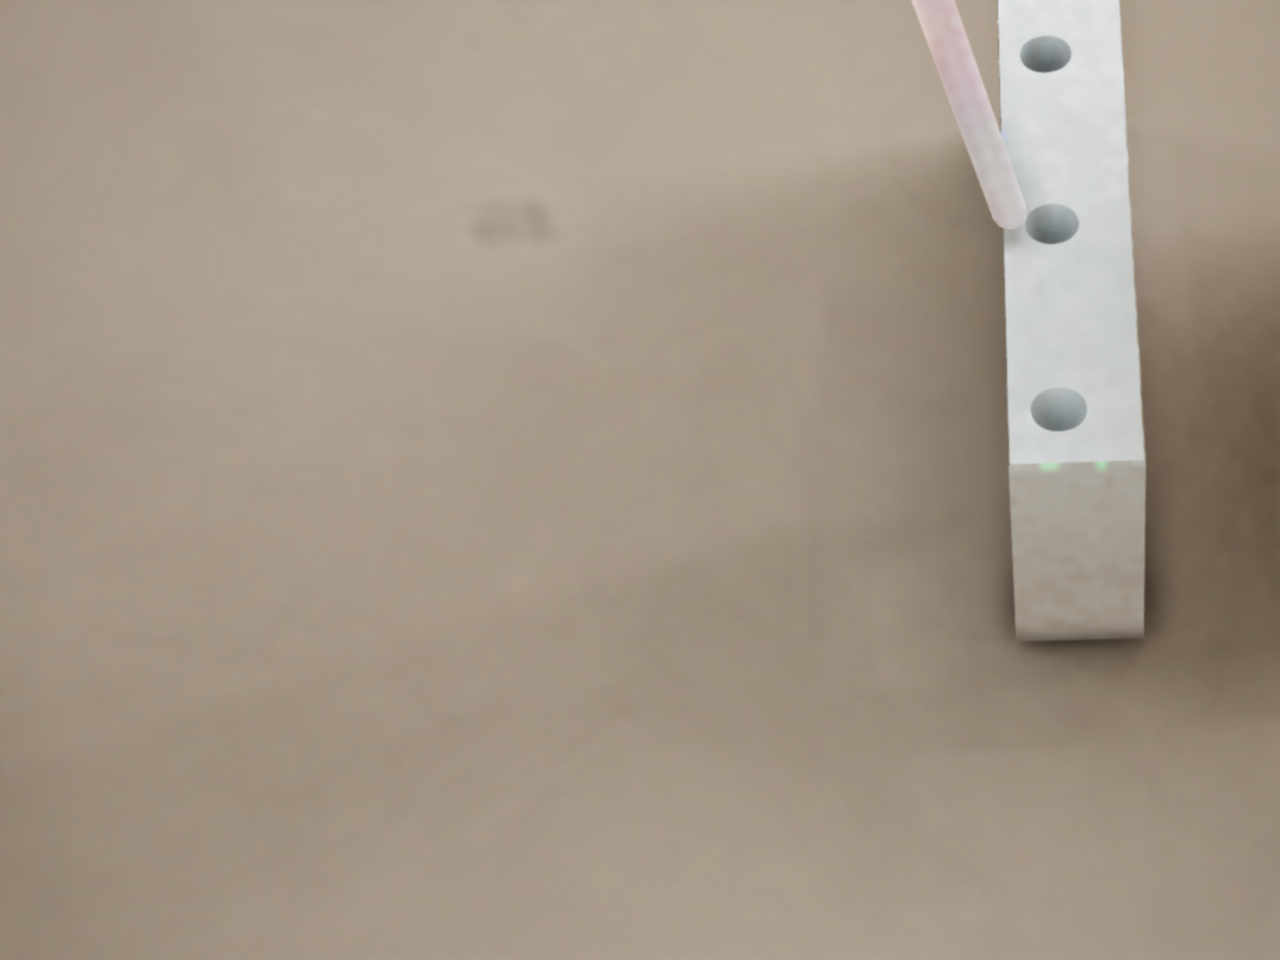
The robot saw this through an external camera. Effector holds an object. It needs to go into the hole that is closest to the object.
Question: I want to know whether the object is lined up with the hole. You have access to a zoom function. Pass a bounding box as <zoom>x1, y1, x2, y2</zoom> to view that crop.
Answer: <zoom>890, 70, 1130, 310</zoom>
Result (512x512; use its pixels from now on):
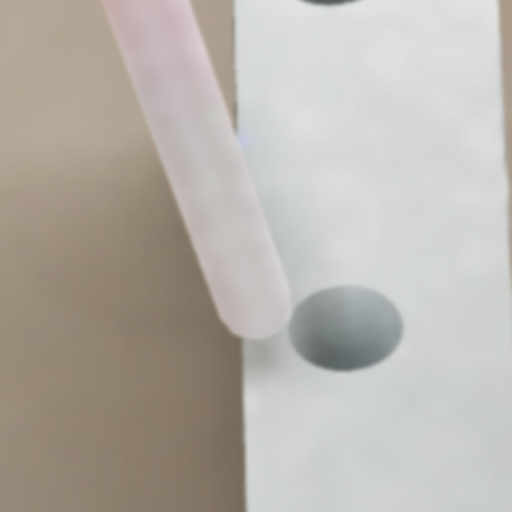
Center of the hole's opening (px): (345, 328)
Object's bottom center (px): (262, 325)
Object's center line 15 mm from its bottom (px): (202, 158)
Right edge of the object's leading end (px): (296, 317)
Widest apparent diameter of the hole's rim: 115 px
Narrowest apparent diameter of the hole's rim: 85 px
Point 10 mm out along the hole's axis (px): (343, 224)
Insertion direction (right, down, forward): [0.12, 0.61, 0.79]
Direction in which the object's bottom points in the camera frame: [0.33, 0.66, 0.68]
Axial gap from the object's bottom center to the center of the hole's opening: 0.2 cm
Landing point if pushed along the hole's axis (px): (263, 342)
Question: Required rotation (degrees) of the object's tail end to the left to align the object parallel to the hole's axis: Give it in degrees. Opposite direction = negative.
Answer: -13
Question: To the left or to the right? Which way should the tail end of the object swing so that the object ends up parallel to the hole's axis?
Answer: Right
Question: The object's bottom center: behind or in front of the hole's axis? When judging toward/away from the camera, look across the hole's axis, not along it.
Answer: In front
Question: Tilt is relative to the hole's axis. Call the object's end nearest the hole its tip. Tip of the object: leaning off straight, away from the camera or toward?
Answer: Toward
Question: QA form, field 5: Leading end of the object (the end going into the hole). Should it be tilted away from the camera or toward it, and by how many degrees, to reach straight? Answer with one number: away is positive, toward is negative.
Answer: 6°
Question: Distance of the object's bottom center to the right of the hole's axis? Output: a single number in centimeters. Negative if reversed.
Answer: -0.5
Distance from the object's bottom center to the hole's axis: 0.5 cm
